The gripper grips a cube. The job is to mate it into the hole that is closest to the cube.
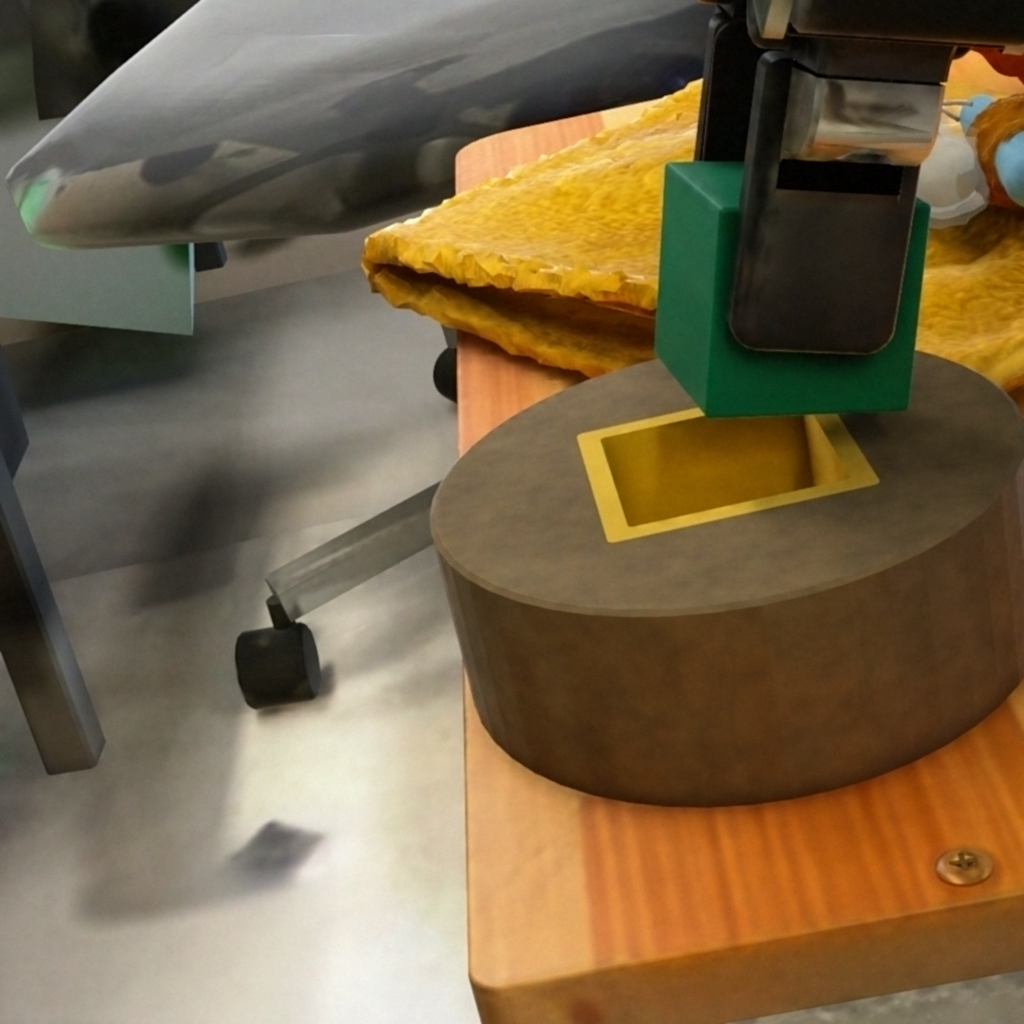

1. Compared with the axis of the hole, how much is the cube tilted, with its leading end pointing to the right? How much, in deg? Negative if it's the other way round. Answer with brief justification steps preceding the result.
Leading end at (776, 382)
10 mm back along its center line: (781, 315)
If it were straight, that would be at (766, 318)
The difference has a component of 15.6 px to the right
At about 7.13 px/mm, that's 15.6 / 7.13 = 2.2 mm
Its upper end leans asin(2.2 / 10) = 13° that way, so its leading end points to the left
Answer: -13

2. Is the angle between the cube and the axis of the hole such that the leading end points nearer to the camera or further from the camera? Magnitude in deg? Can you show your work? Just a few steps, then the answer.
If it were straight, the cube would be seen about 67° from end-on
It's seen about 72° from end-on
Its upper end leans 72 - 67 = 5° further from the camera, so its leading end points nearer to the camera
Answer: Nearer, 5°

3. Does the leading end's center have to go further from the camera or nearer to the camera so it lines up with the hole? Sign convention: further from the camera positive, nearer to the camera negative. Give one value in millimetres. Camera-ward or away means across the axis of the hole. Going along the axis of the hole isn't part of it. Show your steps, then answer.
Leading end at (776, 382), hole at (718, 457)
Gap along the axis ≈ 9.8 mm
Pushed straight in, it lands at (785, 443)
Its miss has a component of 3.5 px further from the camera
Scale that way ≈ 2.92 px/mm
Offset = 3.5 / 2.92 = 1.2 mm
Answer: -1.2

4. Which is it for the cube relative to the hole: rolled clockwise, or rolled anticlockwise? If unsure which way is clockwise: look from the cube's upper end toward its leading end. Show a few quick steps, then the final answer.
Across its leading end, its midline runs from (678, 385) to (872, 378)
Matched to the hole, that would run from (676, 382) to (875, 381)
So it's rolled about 6° anticlockwise
Answer: Anticlockwise

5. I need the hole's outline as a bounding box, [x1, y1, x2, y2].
[599, 393, 851, 527]

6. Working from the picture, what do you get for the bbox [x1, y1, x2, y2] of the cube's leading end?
[652, 348, 909, 420]

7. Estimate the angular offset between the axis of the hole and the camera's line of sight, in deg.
65°
